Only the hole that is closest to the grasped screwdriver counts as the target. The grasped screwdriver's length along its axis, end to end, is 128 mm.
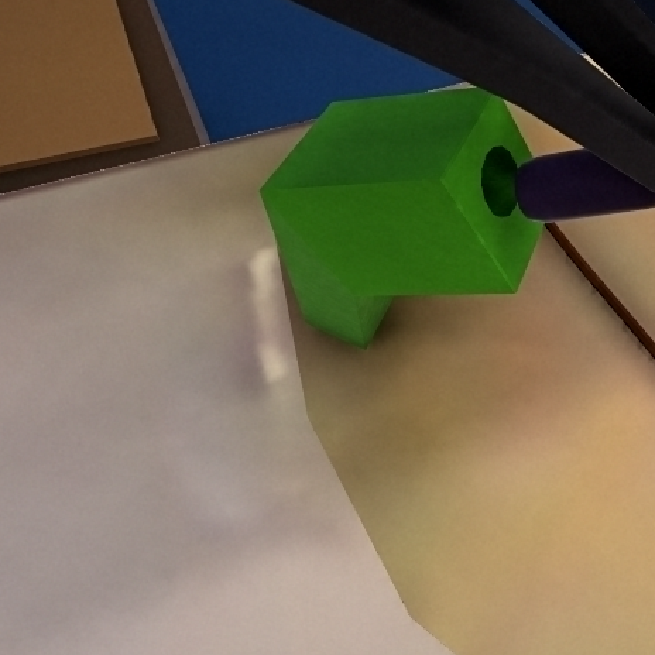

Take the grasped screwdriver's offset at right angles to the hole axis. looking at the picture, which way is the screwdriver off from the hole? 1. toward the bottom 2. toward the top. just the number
1
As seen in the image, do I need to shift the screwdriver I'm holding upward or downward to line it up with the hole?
upward
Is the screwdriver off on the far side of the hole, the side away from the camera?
No
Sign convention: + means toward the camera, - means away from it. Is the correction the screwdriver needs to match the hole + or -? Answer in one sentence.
The correction is -.
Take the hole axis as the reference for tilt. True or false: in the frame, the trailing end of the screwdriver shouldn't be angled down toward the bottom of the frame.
False
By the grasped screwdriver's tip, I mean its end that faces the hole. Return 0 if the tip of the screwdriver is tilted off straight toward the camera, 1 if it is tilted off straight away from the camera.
1
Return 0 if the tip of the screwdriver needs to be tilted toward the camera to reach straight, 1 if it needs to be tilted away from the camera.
0
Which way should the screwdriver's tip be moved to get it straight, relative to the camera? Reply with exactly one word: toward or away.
toward
